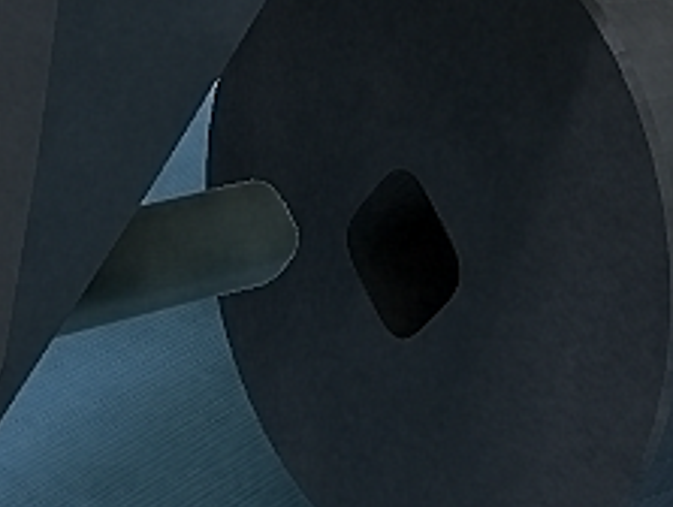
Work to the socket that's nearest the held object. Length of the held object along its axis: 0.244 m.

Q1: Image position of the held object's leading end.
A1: (273, 228)

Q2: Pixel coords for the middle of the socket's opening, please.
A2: (401, 255)

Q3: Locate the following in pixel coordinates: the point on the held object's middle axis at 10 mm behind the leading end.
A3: (165, 255)

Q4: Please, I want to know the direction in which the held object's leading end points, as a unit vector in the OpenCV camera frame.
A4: [0.80, -0.25, 0.54]

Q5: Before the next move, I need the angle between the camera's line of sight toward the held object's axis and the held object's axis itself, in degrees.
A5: 54

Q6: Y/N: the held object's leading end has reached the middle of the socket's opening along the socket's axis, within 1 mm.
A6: No

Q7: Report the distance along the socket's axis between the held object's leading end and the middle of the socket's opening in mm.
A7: 13.6 mm

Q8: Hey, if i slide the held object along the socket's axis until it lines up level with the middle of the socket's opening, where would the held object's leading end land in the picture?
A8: (410, 204)

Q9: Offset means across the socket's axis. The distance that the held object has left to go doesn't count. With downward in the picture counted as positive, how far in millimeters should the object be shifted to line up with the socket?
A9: +3.8 mm

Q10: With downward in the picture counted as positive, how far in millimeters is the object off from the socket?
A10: -3.8 mm

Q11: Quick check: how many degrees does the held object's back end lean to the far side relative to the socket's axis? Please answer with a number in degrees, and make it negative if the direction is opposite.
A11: -1

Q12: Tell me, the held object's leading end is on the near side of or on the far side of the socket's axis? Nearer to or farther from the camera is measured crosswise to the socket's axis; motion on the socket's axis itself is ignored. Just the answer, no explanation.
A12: Near side

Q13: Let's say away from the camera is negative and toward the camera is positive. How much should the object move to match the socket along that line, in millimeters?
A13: -2.3 mm

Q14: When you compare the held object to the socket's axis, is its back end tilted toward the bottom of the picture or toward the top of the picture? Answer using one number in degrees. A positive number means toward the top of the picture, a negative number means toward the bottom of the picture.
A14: -3

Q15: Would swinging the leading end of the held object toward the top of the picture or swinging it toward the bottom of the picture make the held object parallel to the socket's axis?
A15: Down
